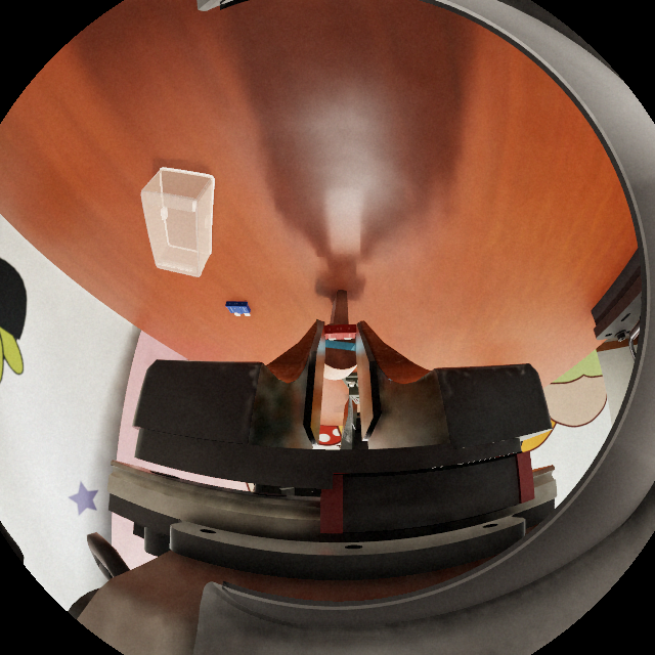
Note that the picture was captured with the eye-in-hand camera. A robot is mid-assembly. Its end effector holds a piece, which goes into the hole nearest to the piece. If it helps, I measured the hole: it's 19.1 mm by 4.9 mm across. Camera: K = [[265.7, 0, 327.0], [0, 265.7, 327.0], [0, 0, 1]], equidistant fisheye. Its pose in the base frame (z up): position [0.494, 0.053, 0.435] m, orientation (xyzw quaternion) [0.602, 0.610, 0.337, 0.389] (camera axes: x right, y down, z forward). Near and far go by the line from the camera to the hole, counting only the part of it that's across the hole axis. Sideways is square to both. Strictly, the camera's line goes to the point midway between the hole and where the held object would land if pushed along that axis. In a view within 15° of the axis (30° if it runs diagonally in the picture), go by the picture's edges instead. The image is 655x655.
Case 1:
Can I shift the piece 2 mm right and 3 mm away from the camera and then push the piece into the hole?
Not yet. That move goes the wrong way. Tilt the piece's back end 8.8 degrees right and 13.0 degrees away from the camera, pivoting on its leading end. Twist it 4.8 degrees clockwise, as seen from its back end. Shift the piece 2 mm right and 3 mm towards the camera. Then push it straight in.
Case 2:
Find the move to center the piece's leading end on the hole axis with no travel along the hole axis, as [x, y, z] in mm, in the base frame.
[0.1, 0.5, 3.4]
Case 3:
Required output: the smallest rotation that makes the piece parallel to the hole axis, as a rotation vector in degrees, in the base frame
[-2, -8, -13]
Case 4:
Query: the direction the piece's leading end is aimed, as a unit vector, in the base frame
[0.99, 0.03, -0.15]
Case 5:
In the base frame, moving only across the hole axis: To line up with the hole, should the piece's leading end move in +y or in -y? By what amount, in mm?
1 mm +y
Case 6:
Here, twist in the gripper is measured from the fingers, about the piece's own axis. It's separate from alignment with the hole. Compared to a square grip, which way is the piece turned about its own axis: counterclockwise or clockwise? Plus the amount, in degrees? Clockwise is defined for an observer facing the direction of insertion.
1.4 degrees counterclockwise
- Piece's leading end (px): (340, 339)
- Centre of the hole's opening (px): (340, 345)
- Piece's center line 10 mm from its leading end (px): (339, 334)
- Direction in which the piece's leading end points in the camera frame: [0.07, 0.34, 0.94]
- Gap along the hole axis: 2 mm
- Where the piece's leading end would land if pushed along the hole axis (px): (339, 340)
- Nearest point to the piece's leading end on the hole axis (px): (340, 344)
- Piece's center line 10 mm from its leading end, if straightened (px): (343, 332)
